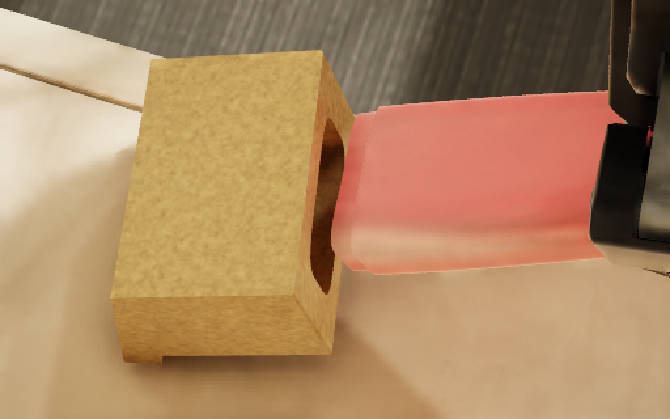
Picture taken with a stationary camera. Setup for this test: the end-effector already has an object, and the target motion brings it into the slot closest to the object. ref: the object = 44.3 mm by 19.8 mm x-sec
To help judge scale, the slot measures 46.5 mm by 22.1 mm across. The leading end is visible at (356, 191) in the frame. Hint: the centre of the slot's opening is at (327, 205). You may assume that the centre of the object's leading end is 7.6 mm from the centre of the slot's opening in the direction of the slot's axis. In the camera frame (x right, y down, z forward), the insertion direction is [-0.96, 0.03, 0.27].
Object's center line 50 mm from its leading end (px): (531, 179)
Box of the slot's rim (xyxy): [310, 118, 344, 294]
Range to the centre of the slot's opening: 50.3 cm
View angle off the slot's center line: 74°
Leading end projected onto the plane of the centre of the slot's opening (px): (329, 192)
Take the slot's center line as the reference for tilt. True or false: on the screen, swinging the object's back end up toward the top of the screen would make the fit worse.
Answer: True
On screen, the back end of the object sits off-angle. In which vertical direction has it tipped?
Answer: Up
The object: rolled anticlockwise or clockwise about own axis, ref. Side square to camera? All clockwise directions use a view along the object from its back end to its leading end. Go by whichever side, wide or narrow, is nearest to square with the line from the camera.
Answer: Clockwise
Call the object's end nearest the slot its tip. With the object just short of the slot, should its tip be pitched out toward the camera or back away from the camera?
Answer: Out toward the camera
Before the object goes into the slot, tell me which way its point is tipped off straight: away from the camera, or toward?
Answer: Away
